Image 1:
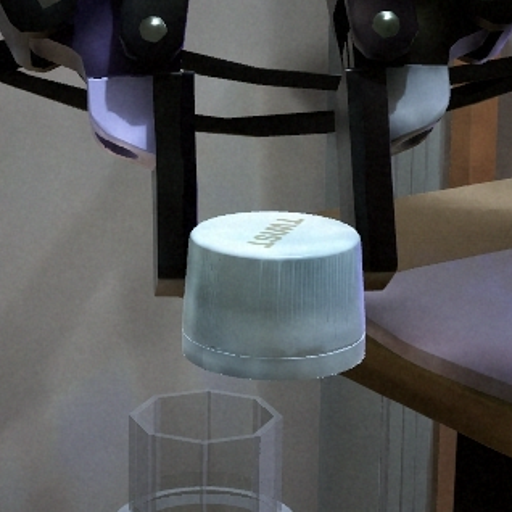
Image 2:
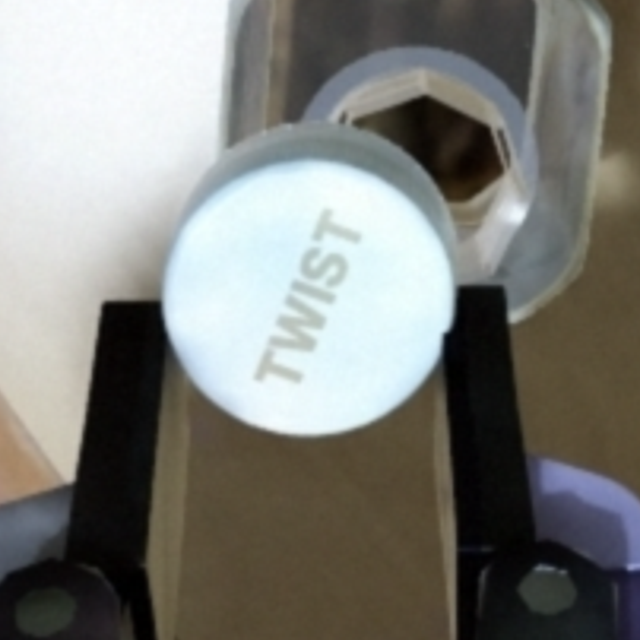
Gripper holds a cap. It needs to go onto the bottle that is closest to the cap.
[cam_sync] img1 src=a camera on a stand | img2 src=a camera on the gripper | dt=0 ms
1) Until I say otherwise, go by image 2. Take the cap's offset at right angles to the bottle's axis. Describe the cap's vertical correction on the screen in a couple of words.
Move it up
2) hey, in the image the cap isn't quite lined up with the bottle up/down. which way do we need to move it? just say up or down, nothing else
up
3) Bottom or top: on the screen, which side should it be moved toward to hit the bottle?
top
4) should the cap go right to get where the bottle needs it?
yes
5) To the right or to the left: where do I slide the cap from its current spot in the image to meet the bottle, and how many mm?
To the right, 12.0 mm
